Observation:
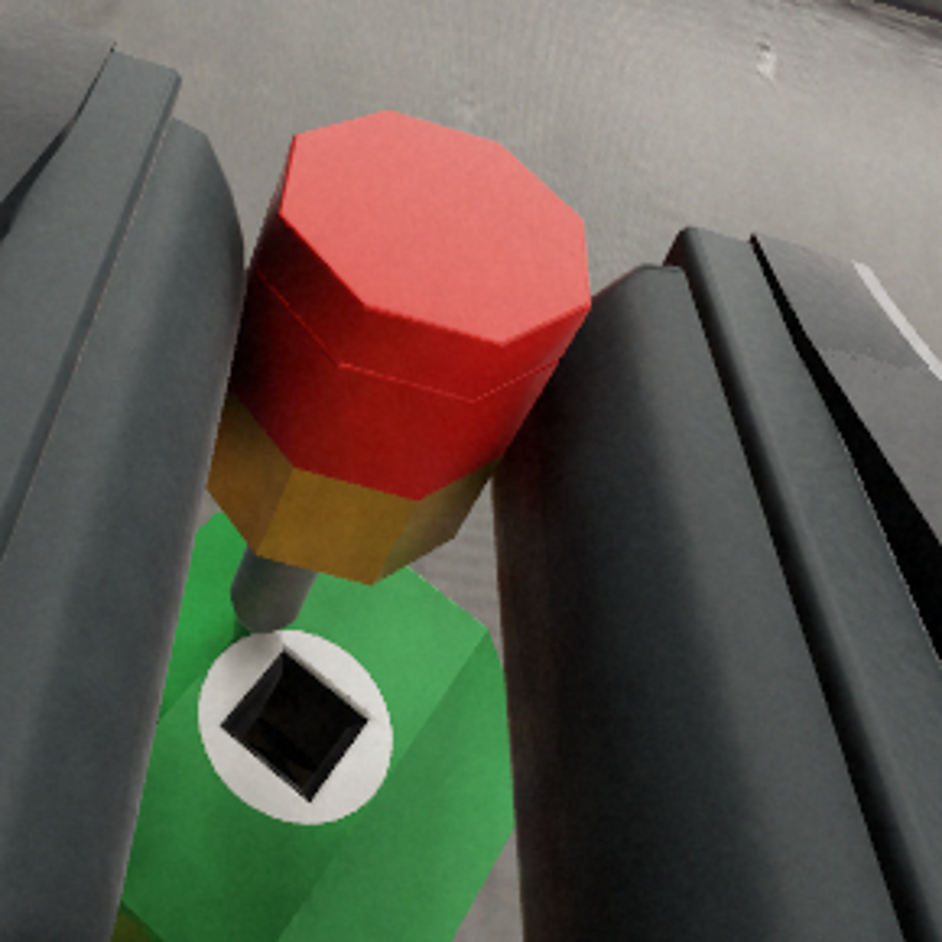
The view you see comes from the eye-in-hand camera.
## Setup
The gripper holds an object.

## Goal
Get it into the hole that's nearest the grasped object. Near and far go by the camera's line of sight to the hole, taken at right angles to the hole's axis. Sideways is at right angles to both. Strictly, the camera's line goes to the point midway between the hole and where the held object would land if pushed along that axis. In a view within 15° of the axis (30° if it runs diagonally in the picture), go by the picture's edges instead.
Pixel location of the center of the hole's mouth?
(297, 721)
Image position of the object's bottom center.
(259, 612)
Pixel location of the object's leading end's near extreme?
(244, 637)
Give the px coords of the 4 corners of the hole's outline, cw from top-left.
(286, 654), (364, 719), (309, 794), (227, 723)
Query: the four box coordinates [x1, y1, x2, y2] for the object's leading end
[226, 582, 291, 643]
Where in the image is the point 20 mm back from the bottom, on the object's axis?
(342, 428)
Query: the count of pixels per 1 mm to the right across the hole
15.7
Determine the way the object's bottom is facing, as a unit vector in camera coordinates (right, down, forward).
[-0.27, 0.73, 0.63]
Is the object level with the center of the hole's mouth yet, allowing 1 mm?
yes
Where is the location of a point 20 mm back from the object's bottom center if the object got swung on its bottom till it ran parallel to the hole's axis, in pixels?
(349, 427)
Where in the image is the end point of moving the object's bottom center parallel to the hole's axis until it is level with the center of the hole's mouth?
(256, 617)
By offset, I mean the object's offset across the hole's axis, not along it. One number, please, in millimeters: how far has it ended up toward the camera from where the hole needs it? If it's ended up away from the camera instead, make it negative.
-5.2 mm
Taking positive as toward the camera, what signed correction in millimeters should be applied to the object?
+5.2 mm
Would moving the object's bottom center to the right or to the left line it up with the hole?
right
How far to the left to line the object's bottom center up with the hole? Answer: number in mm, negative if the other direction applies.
-5.6
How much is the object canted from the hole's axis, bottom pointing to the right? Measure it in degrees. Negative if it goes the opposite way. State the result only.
1
